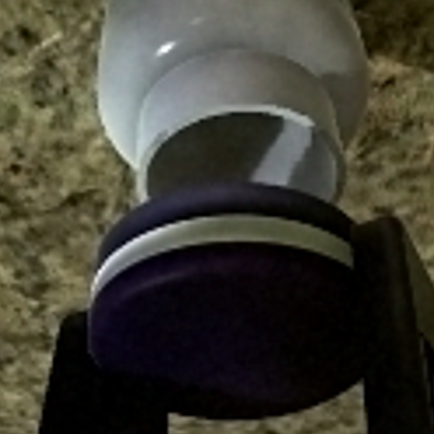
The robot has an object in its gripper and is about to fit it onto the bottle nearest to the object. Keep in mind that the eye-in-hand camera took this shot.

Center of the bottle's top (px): (241, 184)
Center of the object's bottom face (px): (235, 275)
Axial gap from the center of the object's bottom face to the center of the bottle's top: 19 mm
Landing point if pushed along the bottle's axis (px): (228, 183)

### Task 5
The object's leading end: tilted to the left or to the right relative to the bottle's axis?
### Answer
Right

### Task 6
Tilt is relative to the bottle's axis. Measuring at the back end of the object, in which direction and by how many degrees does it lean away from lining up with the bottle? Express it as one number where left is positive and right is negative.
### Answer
+2°

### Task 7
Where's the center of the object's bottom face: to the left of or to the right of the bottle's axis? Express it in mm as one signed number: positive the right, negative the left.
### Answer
-2

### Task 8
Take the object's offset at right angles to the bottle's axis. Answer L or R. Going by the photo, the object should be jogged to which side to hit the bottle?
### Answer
R
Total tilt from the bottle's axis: 2°
